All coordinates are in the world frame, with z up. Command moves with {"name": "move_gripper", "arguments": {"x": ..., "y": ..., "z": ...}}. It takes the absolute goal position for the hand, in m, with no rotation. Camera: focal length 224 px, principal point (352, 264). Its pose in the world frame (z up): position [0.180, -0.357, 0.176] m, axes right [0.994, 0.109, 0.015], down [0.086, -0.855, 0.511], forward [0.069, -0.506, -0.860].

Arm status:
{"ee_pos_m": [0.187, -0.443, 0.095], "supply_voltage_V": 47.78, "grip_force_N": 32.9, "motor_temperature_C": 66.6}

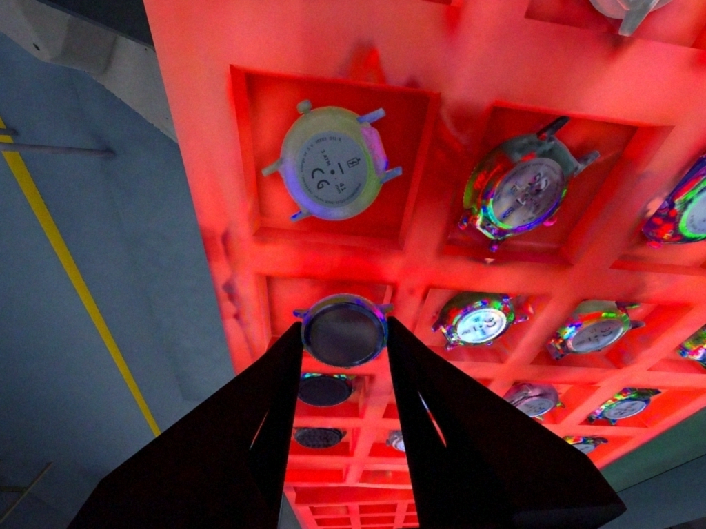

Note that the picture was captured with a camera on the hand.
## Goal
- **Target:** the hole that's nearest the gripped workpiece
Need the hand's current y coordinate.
-0.443 m

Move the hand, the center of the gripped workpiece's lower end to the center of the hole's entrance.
{"name": "move_gripper", "arguments": {"x": 0.176, "y": -0.448, "z": 0.089}}
